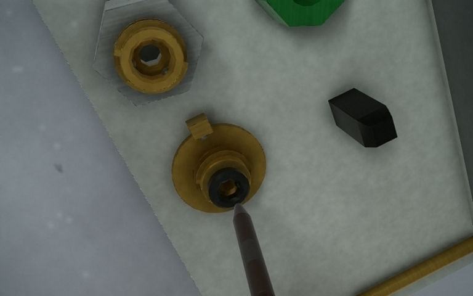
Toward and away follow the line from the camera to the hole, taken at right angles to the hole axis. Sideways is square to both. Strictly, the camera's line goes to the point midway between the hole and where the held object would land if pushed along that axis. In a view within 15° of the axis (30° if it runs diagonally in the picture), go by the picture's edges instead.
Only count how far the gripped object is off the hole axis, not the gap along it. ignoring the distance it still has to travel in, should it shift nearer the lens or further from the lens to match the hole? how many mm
nearer the lens, 7.2 mm
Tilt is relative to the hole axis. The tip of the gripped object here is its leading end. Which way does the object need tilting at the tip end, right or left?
Left
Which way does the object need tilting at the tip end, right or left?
Left
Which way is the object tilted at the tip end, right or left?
Right
